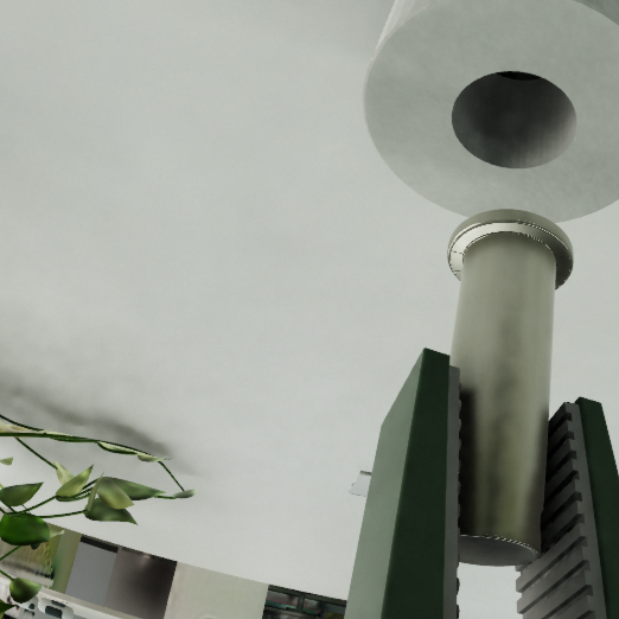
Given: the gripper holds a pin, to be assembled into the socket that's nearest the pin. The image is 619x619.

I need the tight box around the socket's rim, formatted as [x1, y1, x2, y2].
[452, 71, 577, 168]
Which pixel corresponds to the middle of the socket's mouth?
[514, 122]
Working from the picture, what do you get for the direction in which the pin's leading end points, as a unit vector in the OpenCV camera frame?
[0.10, -0.82, 0.56]
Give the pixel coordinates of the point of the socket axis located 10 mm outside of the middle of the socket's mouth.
[511, 150]
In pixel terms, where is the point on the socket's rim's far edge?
[510, 168]
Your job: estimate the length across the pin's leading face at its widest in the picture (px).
125 px
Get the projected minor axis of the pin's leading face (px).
81 px
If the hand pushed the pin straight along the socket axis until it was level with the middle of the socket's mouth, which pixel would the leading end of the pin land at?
[519, 159]
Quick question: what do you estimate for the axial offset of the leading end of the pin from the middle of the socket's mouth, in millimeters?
29.7 mm
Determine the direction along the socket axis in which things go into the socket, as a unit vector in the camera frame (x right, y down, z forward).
[0.11, -0.82, 0.56]
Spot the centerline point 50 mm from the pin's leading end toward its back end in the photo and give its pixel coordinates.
[489, 469]
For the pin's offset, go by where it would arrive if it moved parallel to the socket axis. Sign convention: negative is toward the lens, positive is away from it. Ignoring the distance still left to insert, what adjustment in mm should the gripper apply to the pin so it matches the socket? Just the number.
-11.3
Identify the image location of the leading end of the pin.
[511, 251]
